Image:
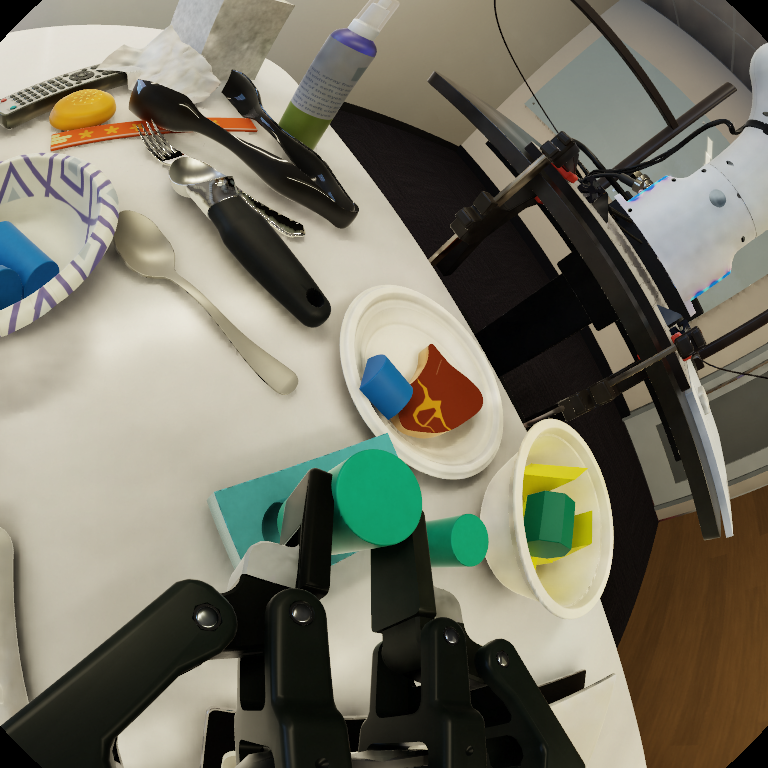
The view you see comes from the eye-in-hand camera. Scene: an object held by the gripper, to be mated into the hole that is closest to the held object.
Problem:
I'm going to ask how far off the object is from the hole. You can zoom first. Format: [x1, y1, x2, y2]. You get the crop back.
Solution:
[200, 450, 420, 670]
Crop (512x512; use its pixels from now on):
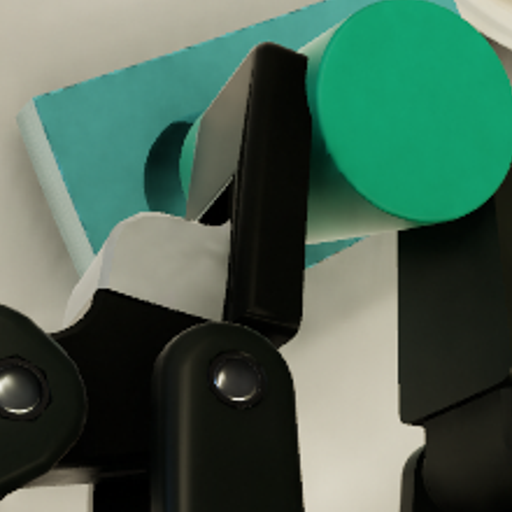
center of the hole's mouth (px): [217, 184]
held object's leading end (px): [254, 172]
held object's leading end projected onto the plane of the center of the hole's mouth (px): [230, 176]
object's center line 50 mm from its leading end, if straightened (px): [399, 147]
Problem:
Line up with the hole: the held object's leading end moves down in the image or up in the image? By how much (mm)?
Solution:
down, 1 mm
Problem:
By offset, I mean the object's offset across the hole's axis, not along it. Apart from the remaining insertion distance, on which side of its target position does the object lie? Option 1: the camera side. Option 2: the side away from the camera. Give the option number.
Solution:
2
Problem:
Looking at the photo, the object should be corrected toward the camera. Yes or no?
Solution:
Yes
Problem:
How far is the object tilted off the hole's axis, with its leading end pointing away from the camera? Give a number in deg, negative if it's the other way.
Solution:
0
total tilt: 4 degrees
